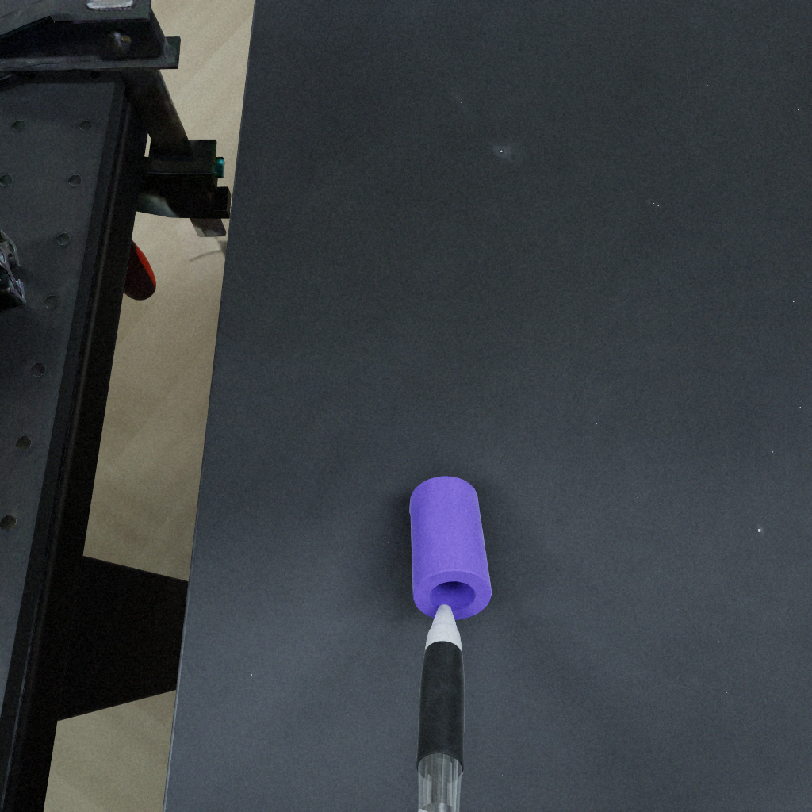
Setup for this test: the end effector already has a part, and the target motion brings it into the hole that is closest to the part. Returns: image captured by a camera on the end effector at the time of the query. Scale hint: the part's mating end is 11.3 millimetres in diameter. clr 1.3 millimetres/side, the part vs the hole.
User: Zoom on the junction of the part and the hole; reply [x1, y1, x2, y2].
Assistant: [340, 550, 520, 730]
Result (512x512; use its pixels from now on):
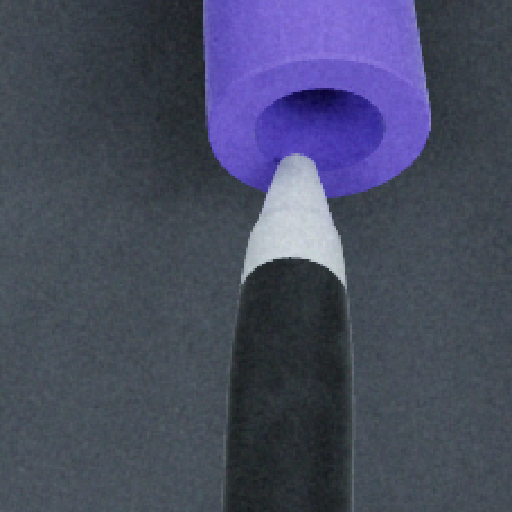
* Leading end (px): [297, 166]
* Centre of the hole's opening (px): [319, 131]
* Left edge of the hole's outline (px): [253, 136]
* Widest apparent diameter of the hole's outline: 132 px
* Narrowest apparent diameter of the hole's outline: 83 px
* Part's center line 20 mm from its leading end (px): [293, 309]
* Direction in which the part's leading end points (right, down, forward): [0.07, -0.41, 0.91]
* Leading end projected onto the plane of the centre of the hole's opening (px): [296, 156]
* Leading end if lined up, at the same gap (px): [320, 141]
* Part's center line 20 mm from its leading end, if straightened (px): [310, 338]

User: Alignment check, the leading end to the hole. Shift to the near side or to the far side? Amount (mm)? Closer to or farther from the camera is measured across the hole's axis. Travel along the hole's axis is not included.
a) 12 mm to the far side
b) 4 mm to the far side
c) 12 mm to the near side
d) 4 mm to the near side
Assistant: d

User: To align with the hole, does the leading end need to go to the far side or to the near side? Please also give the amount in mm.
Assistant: 4 mm to the near side

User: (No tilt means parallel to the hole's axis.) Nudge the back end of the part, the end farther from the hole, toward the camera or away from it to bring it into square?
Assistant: Away from it

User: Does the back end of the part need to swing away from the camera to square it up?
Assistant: Yes

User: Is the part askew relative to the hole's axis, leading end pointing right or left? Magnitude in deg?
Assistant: 4° right

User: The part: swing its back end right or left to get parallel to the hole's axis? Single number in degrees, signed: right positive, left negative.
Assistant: 4

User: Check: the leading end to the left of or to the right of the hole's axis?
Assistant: Left
